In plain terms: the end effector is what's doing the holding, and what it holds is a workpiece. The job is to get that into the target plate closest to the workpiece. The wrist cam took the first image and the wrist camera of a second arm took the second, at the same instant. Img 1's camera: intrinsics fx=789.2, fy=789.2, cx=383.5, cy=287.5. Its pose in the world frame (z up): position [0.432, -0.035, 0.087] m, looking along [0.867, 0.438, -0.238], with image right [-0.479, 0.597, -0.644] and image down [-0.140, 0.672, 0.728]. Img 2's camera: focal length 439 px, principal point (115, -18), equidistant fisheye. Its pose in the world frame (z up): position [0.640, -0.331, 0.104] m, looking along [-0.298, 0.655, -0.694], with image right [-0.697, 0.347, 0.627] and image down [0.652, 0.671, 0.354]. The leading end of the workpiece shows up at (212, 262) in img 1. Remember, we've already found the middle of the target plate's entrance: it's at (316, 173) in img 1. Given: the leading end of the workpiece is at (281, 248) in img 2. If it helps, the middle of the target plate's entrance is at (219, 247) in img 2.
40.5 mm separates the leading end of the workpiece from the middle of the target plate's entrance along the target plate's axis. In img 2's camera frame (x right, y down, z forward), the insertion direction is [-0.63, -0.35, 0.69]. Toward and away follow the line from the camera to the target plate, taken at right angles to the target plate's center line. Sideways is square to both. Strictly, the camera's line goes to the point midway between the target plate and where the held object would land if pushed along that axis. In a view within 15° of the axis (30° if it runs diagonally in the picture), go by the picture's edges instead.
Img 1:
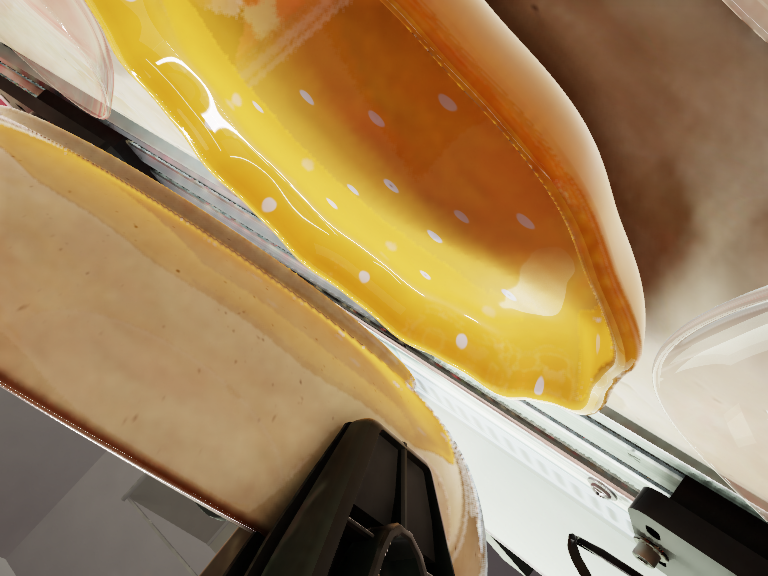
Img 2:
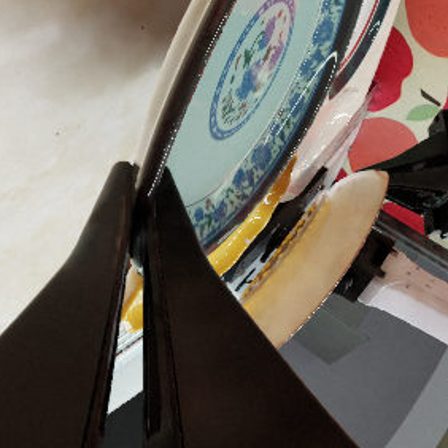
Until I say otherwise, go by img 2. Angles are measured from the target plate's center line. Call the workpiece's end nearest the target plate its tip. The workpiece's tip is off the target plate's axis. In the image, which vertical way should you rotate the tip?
Up
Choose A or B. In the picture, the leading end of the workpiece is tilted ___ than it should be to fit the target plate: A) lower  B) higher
A
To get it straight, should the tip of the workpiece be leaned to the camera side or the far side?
Lean it 9° to the far side.
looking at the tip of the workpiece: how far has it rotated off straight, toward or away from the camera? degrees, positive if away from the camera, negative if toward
-9°
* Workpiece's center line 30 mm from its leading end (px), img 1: (133, 377)
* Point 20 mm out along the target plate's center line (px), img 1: (266, 225)
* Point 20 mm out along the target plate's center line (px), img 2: (238, 262)
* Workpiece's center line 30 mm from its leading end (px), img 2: (313, 269)
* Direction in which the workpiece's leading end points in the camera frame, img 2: [-0.71, -0.42, 0.57]
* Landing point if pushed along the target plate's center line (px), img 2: (241, 218)
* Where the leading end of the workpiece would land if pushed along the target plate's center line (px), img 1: (331, 138)
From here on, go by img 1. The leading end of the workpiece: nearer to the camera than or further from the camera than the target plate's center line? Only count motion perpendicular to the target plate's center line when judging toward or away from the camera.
Nearer
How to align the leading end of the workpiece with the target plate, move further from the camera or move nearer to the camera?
Further
